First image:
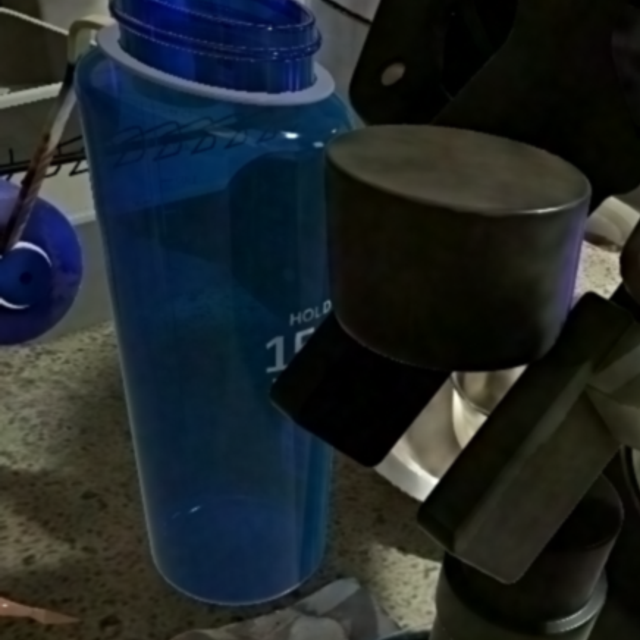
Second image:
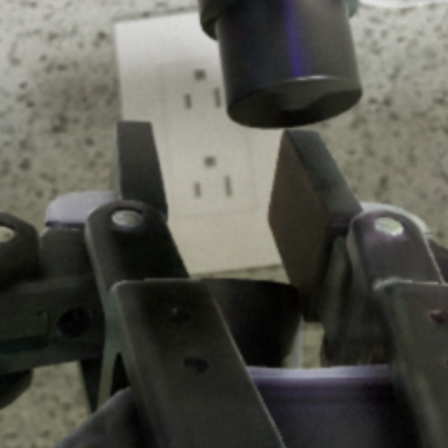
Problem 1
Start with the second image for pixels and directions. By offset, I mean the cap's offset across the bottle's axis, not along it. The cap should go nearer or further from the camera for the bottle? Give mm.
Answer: Nearer, 12.0 mm.
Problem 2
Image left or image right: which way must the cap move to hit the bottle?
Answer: Image right
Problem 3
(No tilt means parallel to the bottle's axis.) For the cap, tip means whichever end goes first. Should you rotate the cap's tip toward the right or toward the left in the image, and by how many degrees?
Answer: Toward the left, 7°
